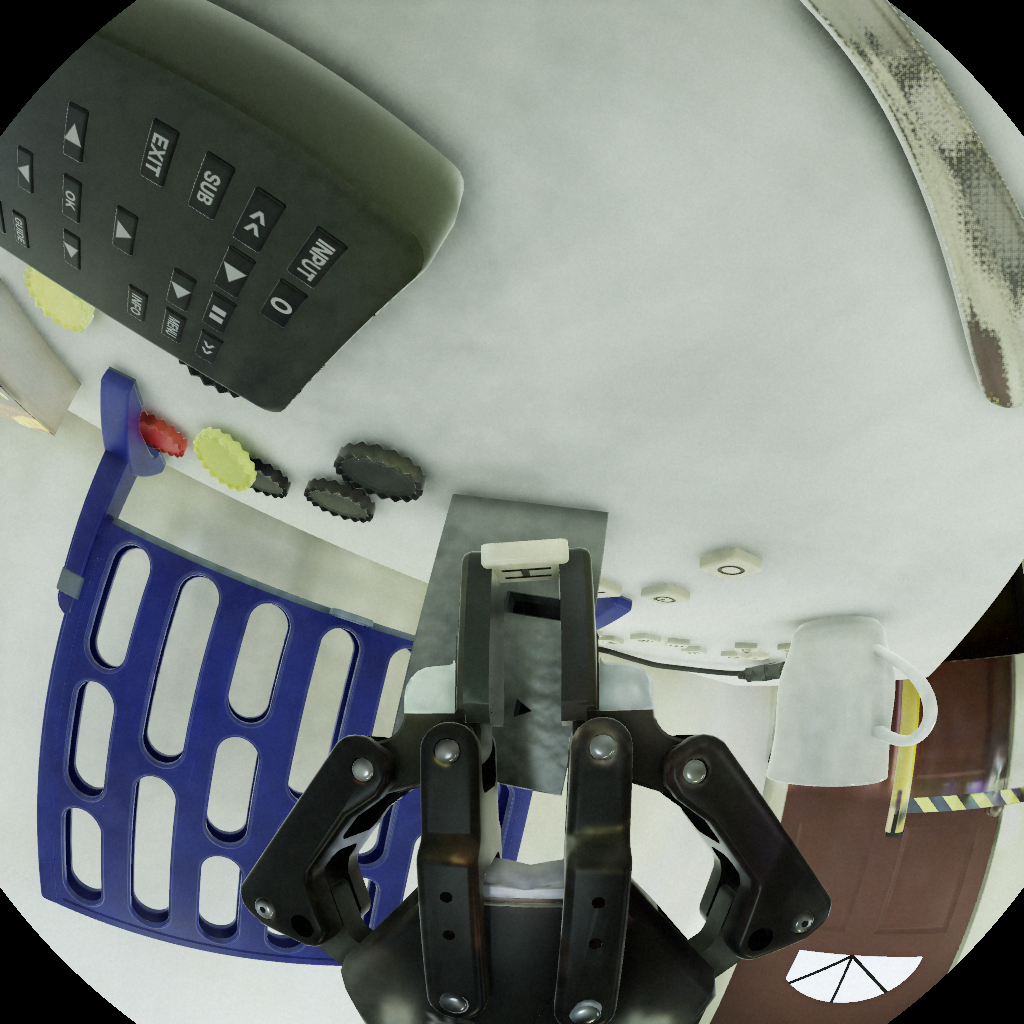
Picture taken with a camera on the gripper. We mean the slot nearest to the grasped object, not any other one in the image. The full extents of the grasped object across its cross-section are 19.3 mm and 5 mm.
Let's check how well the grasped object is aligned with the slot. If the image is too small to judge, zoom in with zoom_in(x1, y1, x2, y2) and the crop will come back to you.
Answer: zoom_in(480, 500, 620, 640)
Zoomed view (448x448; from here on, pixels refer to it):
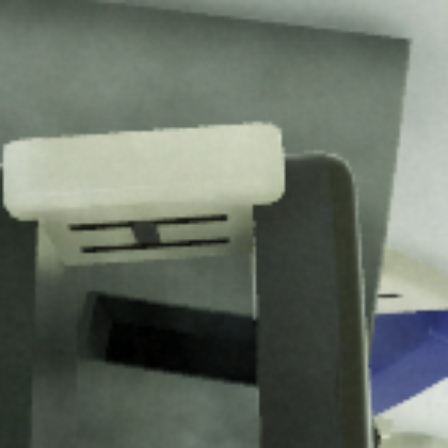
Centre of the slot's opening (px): (193, 341)
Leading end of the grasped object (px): (158, 232)
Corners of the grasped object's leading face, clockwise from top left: (38, 210), (274, 194), (279, 254), (40, 269)
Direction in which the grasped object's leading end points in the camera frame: [0.10, 0.37, 0.93]
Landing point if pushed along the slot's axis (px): (186, 311)
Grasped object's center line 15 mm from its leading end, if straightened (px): (135, 170)
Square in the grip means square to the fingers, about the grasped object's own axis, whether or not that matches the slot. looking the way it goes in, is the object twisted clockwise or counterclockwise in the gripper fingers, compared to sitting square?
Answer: counterclockwise
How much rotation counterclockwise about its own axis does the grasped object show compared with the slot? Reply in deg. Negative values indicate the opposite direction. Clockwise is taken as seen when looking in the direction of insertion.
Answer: 13
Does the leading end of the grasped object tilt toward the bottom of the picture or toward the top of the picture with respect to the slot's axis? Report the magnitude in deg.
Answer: Up, 3 deg
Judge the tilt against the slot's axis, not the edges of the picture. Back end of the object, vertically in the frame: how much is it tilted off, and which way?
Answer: 3°, down
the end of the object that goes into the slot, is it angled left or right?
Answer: left
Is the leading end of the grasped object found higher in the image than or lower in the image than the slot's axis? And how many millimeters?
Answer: Higher, 3.1 mm
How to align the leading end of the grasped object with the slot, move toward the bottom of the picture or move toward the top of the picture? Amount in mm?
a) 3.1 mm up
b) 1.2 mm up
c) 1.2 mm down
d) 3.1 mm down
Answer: d
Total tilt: 4 deg
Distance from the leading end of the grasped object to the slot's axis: 3.2 mm
